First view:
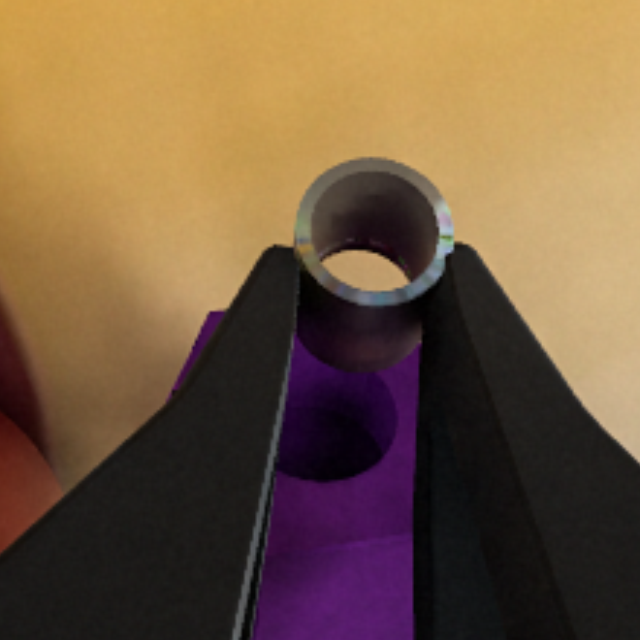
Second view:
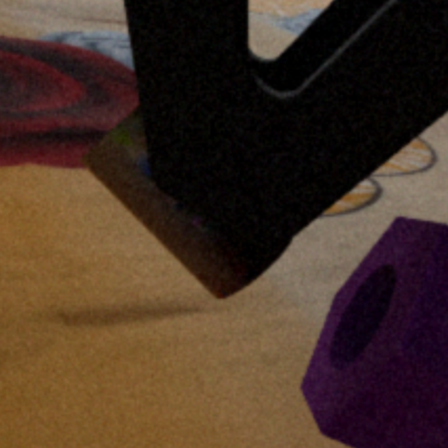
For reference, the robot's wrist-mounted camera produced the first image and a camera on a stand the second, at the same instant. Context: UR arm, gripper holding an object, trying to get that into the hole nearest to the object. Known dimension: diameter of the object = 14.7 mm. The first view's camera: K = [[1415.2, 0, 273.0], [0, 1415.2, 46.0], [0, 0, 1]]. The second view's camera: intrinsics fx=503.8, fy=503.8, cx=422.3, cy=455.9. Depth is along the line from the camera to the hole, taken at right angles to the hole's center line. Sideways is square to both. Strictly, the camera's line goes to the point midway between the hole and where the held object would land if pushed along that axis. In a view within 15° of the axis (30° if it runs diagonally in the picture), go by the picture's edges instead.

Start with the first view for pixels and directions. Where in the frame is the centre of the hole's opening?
x=318, y=412
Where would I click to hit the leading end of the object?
x=358, y=304
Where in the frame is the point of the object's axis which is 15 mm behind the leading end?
x=370, y=250
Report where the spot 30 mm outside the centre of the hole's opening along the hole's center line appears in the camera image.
x=342, y=223
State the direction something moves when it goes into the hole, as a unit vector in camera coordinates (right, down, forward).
[-0.06, 0.77, 0.63]
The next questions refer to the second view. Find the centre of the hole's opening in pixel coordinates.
x=360, y=317
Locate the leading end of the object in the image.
x=254, y=262
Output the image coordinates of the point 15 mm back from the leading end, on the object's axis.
x=164, y=159
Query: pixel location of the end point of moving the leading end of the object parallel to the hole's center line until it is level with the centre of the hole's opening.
x=350, y=320
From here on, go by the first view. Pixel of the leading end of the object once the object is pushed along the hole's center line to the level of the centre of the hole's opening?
x=344, y=398
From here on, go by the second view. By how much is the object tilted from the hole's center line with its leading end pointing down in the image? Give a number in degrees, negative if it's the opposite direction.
19
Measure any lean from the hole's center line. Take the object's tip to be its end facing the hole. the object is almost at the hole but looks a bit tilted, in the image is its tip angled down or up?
its tip is angled down.
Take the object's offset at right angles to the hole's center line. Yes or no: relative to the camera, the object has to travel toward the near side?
Yes
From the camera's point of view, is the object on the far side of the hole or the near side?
The far side
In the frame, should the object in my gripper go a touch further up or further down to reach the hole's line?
up
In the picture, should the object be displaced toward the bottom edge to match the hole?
No
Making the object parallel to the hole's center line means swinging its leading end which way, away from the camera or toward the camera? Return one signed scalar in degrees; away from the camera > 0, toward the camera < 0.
-7
